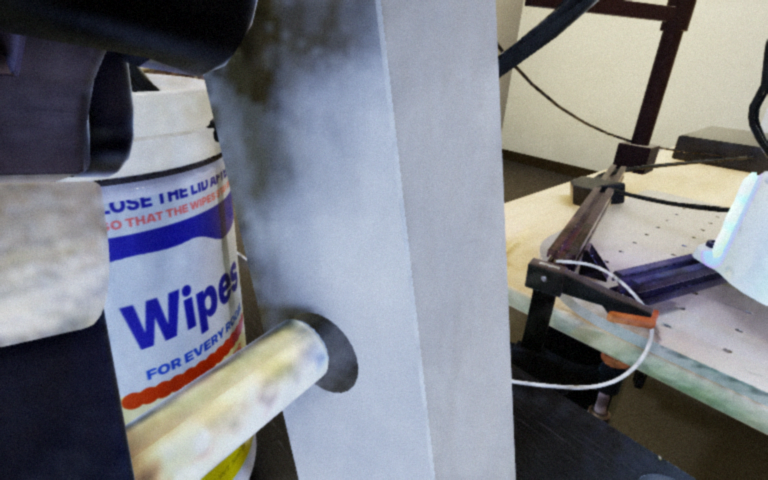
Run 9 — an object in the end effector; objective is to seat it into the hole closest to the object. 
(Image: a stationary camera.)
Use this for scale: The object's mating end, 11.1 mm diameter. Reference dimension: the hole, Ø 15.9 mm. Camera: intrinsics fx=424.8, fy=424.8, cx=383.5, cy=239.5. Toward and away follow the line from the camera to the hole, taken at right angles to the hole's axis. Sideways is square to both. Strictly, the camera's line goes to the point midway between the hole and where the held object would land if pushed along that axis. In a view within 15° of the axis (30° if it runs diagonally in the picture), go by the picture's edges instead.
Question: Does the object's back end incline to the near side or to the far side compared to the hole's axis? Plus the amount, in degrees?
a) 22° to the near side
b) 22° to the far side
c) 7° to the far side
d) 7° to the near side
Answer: c
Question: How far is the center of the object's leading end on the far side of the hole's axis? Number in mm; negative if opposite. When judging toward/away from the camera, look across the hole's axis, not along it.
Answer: -3
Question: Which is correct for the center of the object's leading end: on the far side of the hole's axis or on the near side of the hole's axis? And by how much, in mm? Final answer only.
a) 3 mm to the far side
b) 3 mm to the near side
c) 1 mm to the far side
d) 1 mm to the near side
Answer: b
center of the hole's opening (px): (321, 353)
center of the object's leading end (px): (308, 344)
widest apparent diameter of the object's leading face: 67 px
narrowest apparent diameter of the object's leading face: 33 px
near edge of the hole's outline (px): (345, 334)
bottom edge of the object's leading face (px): (327, 371)
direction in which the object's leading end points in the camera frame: [0.60, -0.37, 0.71]
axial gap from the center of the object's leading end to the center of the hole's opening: 3 mm
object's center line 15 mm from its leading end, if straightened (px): (236, 399)
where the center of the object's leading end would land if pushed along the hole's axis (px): (320, 335)
